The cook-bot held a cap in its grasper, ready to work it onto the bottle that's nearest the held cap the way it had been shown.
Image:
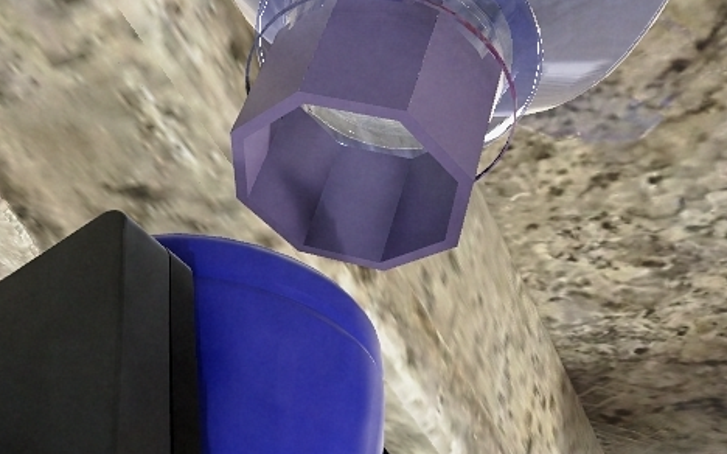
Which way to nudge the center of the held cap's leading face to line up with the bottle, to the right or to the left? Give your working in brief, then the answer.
Leading end at (209, 332), bottle at (345, 190)
Gap along the axis ≈ 21.2 mm
Pushed straight on, it lands at (278, 166)
Its miss has a component of 70.2 px to the left
Scale that way ≈ 9.58 px/mm
Offset = 70.2 / 9.58 = 7.3 mm
=> Right
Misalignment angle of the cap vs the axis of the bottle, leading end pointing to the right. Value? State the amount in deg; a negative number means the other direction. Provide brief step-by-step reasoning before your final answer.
Leading end at (209, 332)
10 mm back along its center line: (192, 431)
If it were straight, that would be at (170, 427)
The difference has a component of 22.9 px to the right
At about 11.67 px/mm, that's 22.9 / 11.67 = 2.0 mm
Its rear end leans asin(2.0 / 10) = 12° that way, so its leading end points to the left
=> -12
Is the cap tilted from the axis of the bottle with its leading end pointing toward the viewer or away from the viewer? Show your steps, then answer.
If it were straight, the cap would be seen about 62° from end-on
It's seen about 60° from end-on
Its rear end leans 62 - 60 = 2° toward the viewer, so its leading end points away from the viewer
=> Away
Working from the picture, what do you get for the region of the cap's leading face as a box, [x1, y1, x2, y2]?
[43, 225, 381, 408]
